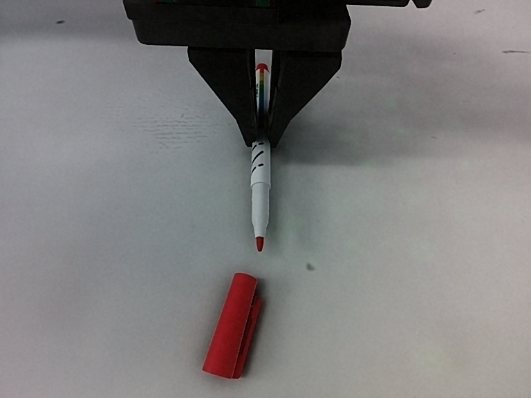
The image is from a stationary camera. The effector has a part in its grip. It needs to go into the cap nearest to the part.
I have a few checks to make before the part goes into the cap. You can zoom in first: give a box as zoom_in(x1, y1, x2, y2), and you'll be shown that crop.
zoom_in(220, 200, 320, 300)
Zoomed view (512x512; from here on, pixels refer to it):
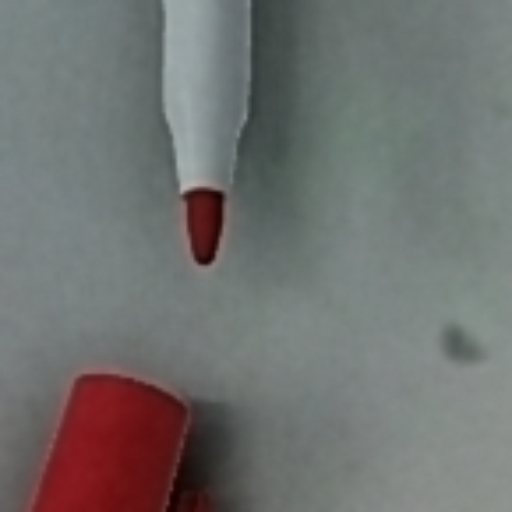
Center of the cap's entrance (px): (132, 396)
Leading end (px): (204, 265)
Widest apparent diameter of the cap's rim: 105 px
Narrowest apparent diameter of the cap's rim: 30 px
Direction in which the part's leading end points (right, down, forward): [0.00, 0.84, -0.54]
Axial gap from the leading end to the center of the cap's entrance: 10.7 mm
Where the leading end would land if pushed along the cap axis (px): (171, 379)
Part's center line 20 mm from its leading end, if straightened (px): (259, 74)
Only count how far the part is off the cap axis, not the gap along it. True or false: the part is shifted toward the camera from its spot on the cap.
True
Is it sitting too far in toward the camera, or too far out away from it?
Too far in toward the camera
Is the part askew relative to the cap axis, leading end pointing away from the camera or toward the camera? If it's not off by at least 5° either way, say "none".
none
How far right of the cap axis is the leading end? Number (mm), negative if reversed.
+2.8
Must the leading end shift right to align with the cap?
No
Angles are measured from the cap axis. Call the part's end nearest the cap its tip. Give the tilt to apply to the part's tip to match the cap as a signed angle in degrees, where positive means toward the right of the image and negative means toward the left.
-14.4°
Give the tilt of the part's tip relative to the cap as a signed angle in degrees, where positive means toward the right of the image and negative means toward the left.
+14.4°
